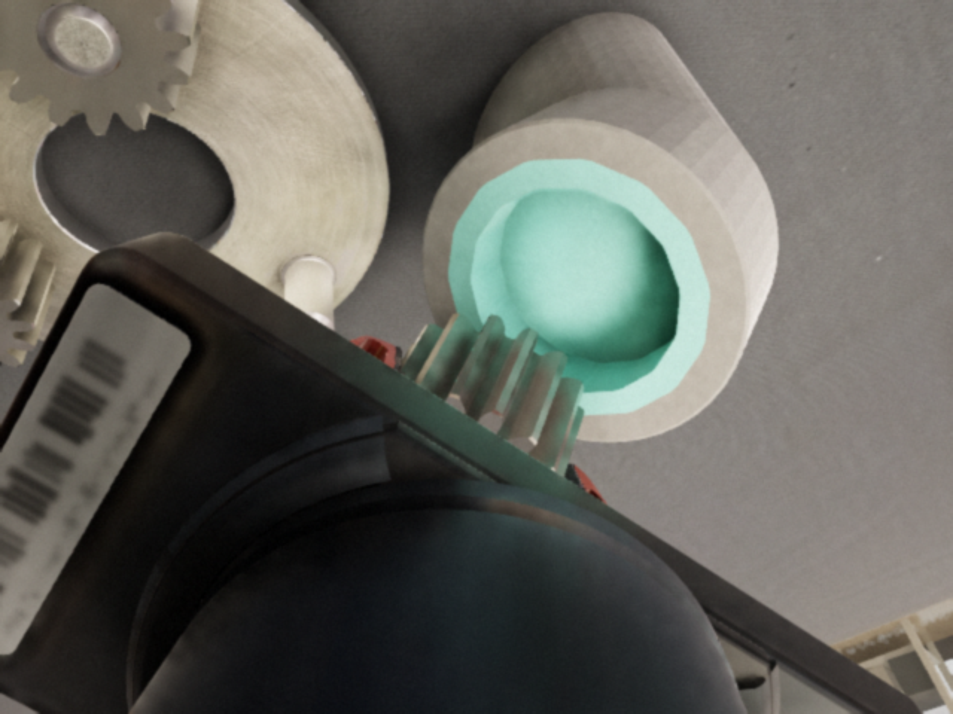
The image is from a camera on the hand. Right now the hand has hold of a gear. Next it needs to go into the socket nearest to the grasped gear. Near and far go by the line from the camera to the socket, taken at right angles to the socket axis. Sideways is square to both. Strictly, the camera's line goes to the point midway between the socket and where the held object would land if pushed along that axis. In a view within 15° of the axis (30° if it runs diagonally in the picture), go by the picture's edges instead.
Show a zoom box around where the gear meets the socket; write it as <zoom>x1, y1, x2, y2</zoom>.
<zoom>310, 110, 790, 590</zoom>
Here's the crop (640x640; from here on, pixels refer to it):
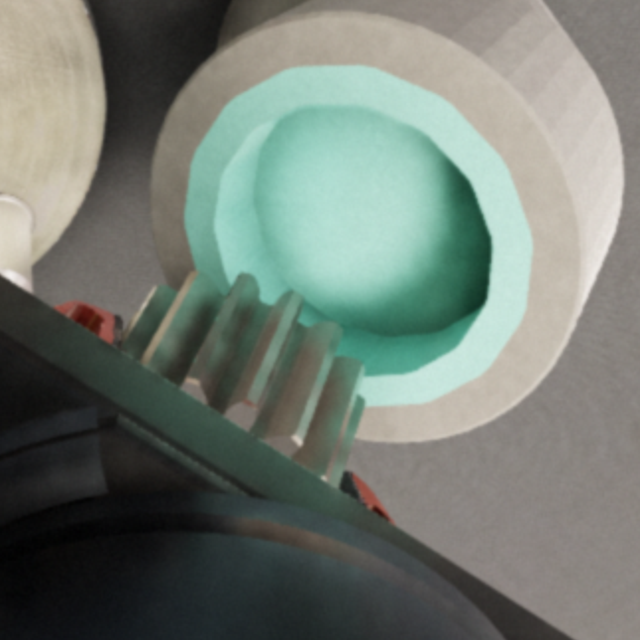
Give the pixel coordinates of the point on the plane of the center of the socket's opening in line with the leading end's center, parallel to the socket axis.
(270, 340)
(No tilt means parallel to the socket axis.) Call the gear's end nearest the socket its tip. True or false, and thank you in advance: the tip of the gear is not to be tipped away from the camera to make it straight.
False
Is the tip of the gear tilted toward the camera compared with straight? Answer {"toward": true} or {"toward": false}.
{"toward": true}
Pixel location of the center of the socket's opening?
(344, 248)
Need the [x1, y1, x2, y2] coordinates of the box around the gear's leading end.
[133, 269, 366, 450]
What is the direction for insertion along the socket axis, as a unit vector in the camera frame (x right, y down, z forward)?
[0.46, -0.45, 0.76]
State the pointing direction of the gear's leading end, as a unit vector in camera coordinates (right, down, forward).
[0.32, -0.65, 0.69]
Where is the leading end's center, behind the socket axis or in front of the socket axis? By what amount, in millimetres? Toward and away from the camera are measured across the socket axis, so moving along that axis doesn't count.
Behind, 24.8 mm
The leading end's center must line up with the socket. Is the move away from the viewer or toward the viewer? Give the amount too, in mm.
Toward, 24.8 mm
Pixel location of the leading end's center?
(246, 366)
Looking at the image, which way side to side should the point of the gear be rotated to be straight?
Right
